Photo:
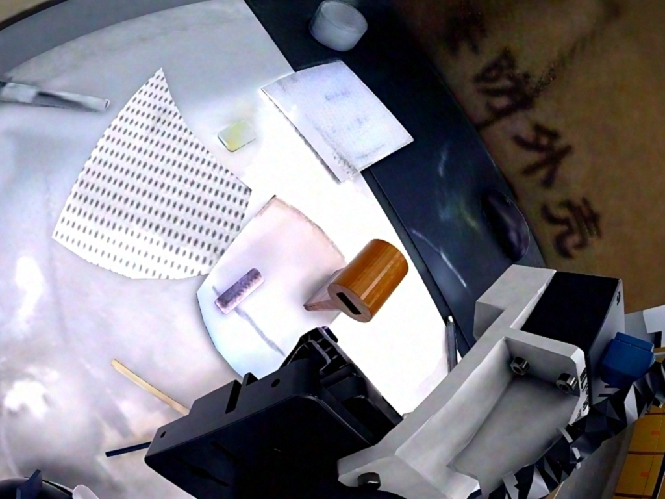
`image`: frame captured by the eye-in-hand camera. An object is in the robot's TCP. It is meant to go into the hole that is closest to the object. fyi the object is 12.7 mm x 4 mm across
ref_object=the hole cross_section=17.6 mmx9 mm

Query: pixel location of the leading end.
(331,332)

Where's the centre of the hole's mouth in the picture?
(348,303)

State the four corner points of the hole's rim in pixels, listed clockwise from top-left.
(335,293), (342,292), (362,314), (354,315)

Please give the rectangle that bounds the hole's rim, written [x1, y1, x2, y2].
[335, 292, 362, 315]

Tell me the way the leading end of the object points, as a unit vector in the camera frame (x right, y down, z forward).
[0.62, -0.62, 0.47]

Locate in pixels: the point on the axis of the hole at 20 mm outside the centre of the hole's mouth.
(326,329)

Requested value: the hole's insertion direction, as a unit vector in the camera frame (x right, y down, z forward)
[0.62, -0.62, 0.48]

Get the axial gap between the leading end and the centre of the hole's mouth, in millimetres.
19 mm

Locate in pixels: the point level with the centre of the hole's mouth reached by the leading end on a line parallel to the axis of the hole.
(351,309)

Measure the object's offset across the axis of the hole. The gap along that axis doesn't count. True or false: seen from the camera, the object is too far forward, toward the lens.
False

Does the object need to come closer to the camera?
Yes.
